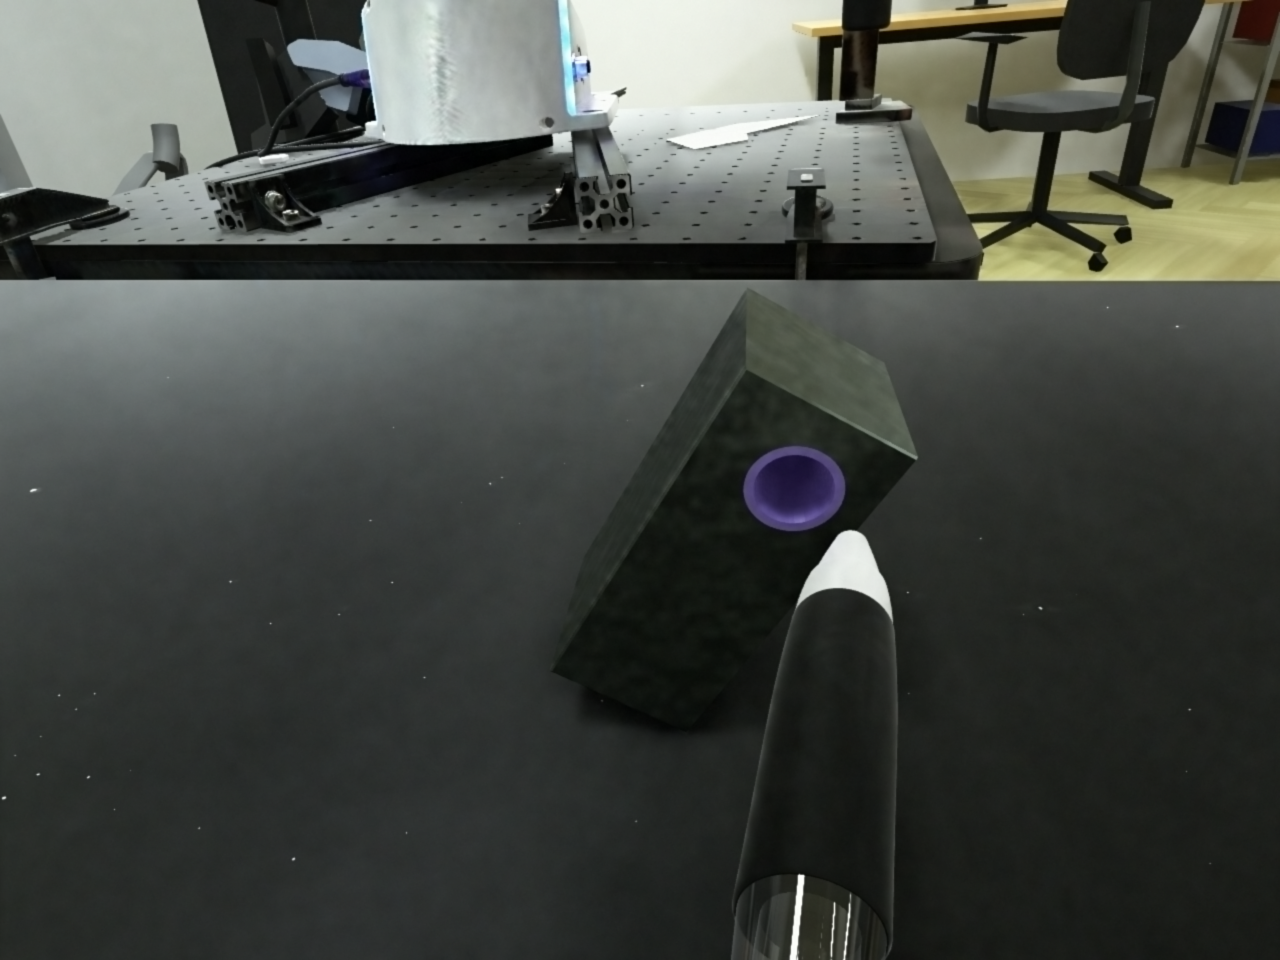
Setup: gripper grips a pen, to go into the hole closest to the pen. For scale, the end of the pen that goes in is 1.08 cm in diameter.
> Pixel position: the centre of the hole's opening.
(793, 490)

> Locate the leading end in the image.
(851, 543)

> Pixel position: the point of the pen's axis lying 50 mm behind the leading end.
(813, 886)

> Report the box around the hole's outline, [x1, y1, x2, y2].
[753, 455, 835, 523]

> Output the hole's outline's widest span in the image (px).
82 px

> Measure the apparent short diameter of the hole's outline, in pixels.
68 px

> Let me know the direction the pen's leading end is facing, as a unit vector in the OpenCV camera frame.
[0.28, -0.42, 0.86]

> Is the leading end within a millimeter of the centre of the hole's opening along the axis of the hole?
No

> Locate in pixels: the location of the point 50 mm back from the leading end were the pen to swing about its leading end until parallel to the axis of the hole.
(924, 951)

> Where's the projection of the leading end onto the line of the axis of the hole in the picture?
(798, 550)

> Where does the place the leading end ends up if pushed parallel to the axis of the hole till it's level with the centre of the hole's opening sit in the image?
(840, 483)

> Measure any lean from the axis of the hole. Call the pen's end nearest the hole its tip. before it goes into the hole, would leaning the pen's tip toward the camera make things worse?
no

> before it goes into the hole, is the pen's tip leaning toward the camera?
no

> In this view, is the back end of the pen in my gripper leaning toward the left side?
Yes

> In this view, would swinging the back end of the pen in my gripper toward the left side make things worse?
Yes
